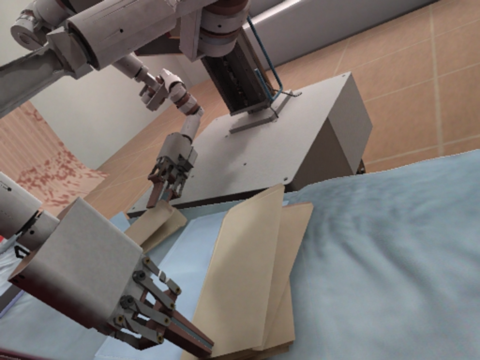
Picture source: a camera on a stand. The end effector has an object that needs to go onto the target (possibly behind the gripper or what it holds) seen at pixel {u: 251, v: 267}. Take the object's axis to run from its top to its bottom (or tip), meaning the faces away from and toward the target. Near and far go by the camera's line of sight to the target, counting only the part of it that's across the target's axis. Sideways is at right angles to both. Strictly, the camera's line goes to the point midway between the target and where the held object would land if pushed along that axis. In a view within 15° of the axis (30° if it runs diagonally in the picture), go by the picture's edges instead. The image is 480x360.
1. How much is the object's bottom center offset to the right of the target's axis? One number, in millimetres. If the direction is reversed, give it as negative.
-10.1
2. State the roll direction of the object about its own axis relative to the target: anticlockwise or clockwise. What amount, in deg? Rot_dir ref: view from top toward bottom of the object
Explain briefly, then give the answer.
Across its bottom, its midline runs from [218, 353] to [253, 199]
Matched to the target, that would run from [208, 355] to [261, 196]
So it's rolled about 7° anticlockwise
=> 7° anticlockwise
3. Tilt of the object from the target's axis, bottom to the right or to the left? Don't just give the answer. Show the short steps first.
Bottom at [239, 262]
10 mm back along its center line: [234, 258]
If it were straight, that would be at [235, 257]
The difference has a component of 1.8 px to the left
At about 0.8 px/mm, that's 1.8 / 0.8 = 2.2 mm
Its top leans asin(2.2 / 10) = 13° that way, so its bottom points to the right
=> Right
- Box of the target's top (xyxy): [180, 205, 309, 343]
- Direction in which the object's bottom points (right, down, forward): [0.65, 0.65, 0.39]
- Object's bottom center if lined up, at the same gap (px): [242, 252]
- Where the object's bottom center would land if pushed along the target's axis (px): [248, 277]
